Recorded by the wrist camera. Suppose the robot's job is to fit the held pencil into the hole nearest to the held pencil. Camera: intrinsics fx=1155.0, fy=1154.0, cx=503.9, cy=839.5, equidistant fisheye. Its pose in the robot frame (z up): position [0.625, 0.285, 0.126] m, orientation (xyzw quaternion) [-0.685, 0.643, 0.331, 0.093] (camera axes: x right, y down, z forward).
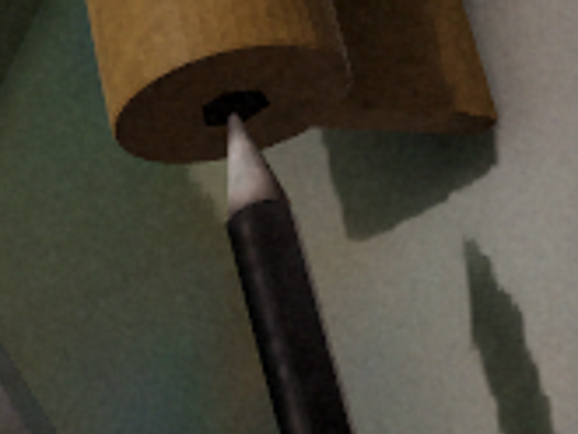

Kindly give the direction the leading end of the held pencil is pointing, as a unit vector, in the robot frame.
[0.95, 0.30, -0.04]

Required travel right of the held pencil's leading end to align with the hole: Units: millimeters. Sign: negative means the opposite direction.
0

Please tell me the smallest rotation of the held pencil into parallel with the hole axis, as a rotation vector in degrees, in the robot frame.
[1, -2, -3]

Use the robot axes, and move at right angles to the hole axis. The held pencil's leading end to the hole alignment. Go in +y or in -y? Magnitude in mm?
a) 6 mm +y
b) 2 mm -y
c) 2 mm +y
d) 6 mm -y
a

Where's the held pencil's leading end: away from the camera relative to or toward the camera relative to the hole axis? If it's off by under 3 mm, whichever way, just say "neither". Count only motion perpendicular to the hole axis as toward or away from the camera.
Toward

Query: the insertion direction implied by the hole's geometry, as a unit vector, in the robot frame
[0.97, 0.25, 0.00]

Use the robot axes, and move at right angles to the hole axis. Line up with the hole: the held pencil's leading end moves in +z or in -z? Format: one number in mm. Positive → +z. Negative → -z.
-7
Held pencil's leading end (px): (233, 115)
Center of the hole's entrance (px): (232, 108)
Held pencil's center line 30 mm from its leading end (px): (301, 372)
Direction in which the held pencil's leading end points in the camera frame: [-0.27, -0.96, -0.12]
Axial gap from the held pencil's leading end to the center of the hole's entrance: 6 mm
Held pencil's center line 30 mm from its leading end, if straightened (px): (298, 379)
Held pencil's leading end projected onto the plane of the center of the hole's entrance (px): (222, 69)
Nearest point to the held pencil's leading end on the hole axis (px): (243, 152)
